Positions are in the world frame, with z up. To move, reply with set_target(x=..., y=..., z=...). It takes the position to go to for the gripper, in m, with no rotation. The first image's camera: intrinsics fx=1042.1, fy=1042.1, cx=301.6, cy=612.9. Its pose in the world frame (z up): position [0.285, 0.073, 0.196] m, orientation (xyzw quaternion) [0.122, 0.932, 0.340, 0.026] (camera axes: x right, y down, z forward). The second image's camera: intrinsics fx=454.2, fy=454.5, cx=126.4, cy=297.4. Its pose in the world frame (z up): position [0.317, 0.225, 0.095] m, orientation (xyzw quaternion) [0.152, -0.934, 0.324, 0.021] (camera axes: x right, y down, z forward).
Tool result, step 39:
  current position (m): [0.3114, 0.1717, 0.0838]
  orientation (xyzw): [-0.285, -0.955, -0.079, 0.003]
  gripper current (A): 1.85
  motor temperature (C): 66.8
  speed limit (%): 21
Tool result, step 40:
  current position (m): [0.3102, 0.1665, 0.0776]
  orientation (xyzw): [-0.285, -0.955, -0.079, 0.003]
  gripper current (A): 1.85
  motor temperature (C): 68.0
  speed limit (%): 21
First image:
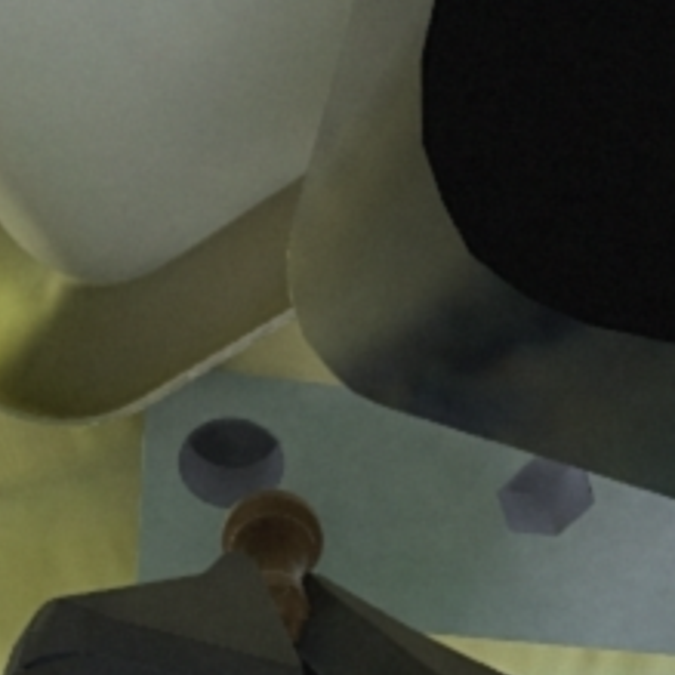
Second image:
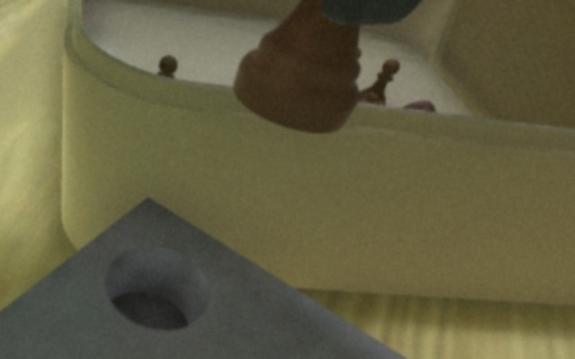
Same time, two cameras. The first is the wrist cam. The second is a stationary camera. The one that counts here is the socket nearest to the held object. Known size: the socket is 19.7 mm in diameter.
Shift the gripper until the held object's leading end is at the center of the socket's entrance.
set_target(x=0.3195, y=0.1734, z=0.0430)
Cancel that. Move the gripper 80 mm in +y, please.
set_target(x=0.3102, y=0.2465, z=0.0776)
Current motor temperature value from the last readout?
68.0 C
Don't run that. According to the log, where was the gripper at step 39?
[0.3114, 0.1717, 0.0838]
